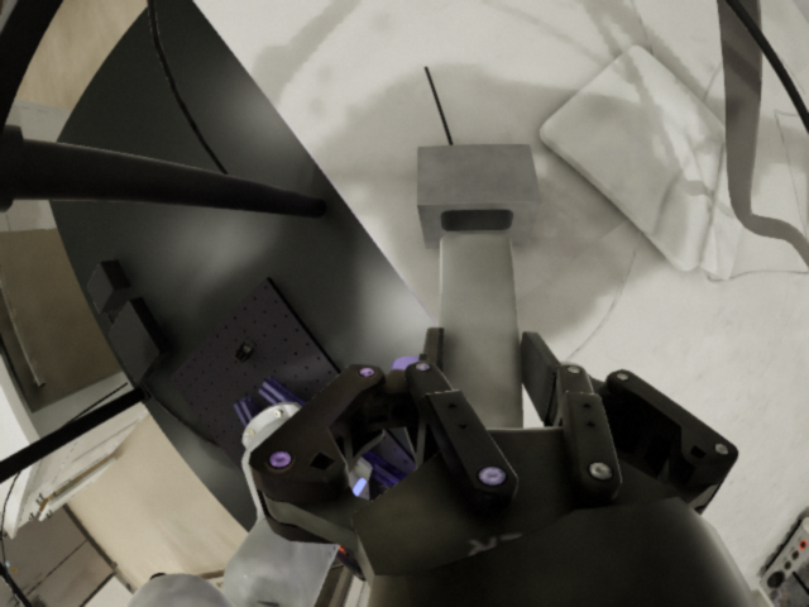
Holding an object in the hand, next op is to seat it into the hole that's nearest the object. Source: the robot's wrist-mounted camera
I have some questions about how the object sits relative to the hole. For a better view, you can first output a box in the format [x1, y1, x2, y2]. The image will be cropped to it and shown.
[310, 170, 630, 490]
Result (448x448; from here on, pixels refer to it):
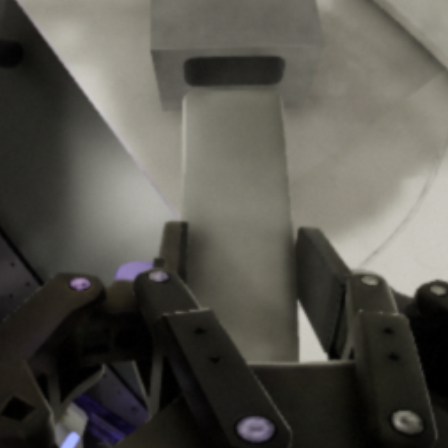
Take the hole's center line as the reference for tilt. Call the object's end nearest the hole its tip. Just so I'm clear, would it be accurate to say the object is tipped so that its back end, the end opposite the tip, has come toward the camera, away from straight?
Yes
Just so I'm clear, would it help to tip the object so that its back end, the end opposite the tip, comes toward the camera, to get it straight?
No
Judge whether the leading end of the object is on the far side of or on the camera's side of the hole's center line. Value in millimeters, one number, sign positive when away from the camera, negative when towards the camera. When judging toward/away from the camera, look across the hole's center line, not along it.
-4.8
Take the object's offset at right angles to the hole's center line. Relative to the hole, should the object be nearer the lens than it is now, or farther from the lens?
Farther
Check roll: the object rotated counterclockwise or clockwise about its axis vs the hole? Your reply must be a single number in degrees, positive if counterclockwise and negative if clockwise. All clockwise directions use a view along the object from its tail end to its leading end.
0
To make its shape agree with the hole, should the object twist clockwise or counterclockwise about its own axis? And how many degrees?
0 degrees
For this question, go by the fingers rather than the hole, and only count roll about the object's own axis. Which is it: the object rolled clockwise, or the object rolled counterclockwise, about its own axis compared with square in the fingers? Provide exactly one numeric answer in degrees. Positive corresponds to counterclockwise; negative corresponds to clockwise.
+7
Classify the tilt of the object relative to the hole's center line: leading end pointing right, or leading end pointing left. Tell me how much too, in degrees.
0 degrees
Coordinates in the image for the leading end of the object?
(231, 99)
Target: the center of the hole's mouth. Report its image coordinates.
(234, 71)
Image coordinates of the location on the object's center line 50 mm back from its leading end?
(236, 213)
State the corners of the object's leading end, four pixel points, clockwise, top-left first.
(185, 88), (278, 87), (274, 111), (187, 112)
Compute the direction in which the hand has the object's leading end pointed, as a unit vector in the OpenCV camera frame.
[0.06, -0.90, 0.43]
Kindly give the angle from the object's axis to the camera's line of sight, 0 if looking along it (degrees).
55 degrees
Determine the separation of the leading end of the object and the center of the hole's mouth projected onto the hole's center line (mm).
16.7 mm
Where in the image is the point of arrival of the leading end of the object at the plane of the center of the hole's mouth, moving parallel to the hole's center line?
(229, 65)
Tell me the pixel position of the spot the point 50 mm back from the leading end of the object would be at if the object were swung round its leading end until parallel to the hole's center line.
(237, 218)
